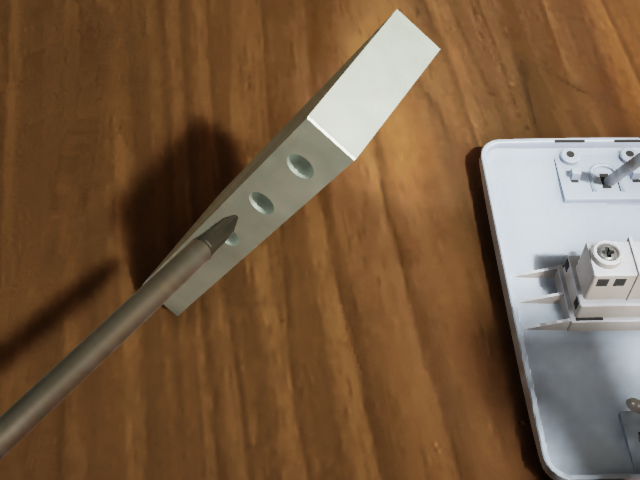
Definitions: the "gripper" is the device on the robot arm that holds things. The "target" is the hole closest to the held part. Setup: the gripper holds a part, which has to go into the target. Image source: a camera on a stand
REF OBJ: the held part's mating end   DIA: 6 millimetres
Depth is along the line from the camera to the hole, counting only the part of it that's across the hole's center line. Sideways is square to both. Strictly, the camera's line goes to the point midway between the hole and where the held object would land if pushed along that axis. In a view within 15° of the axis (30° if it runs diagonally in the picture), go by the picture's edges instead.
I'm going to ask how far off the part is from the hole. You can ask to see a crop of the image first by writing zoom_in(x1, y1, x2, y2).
zoom_in(160, 160, 340, 340)
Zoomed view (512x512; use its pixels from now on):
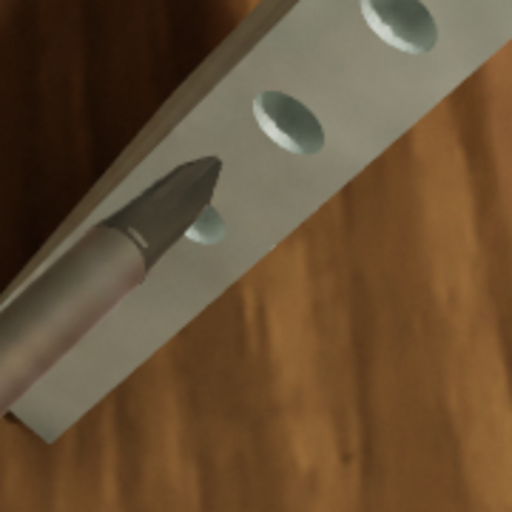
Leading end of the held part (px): (216, 160)
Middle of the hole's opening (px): (288, 122)
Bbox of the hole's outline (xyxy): [253, 90, 324, 154]
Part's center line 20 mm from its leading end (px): (78, 290)
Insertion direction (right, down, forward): [0.50, -0.66, 0.56]
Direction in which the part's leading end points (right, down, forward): [0.49, -0.52, 0.70]
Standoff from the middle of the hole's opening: 6.0 mm
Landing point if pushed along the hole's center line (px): (255, 114)
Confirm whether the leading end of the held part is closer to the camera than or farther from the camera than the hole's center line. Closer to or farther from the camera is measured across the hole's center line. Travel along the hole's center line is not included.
Farther
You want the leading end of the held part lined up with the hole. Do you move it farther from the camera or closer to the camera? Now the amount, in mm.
Closer, 2.2 mm
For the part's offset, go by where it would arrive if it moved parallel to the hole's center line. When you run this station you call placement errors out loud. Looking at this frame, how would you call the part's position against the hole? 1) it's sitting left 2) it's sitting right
1
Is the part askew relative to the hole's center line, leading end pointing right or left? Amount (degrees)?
Right, 5 degrees
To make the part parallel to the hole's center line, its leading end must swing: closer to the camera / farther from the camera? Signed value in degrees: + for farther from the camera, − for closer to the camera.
-10
